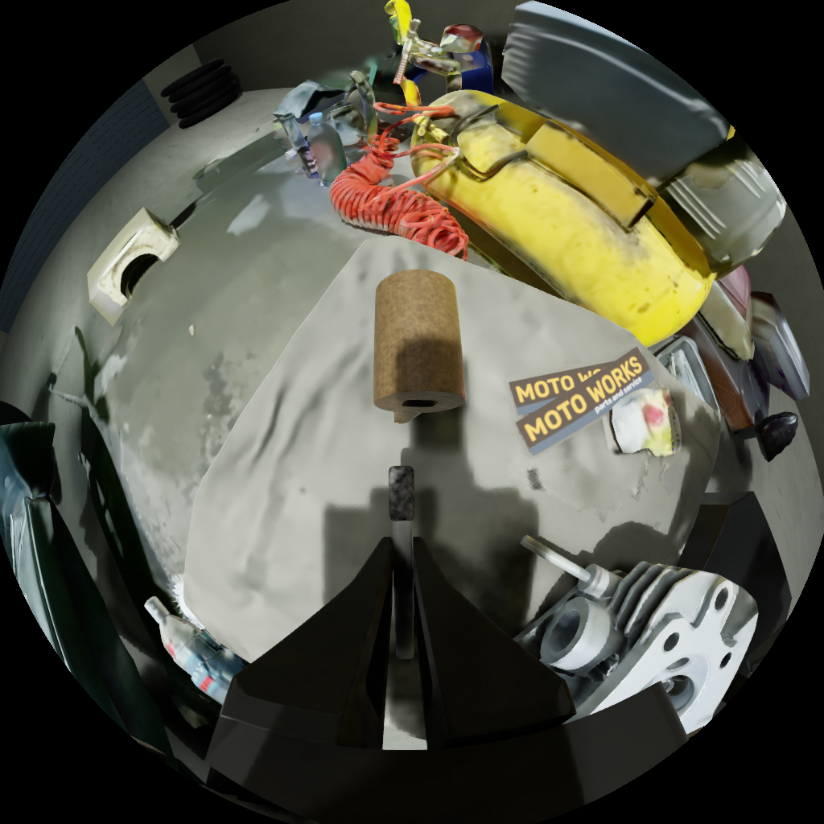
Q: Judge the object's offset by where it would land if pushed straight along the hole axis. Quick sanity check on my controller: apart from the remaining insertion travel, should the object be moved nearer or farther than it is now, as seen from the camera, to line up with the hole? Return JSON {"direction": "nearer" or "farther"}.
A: {"direction": "nearer"}
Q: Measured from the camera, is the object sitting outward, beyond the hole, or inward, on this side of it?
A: Outward
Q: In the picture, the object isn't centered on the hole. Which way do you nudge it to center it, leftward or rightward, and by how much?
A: Rightward, 7.3 mm
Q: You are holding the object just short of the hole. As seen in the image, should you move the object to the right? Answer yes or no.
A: Yes
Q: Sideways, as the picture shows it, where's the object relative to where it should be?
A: Too far left
